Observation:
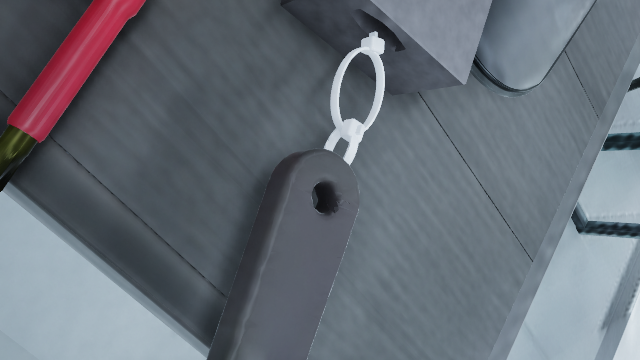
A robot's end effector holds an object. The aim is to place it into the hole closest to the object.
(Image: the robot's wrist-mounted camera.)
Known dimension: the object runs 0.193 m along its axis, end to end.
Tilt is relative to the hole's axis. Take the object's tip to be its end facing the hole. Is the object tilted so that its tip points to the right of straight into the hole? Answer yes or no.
no

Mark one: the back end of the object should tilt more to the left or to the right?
left

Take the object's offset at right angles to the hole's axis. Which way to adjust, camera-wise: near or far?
Near.

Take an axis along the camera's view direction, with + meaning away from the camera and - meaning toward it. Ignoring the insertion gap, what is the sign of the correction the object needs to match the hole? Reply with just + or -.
-

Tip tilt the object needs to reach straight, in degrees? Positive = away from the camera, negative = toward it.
-2°
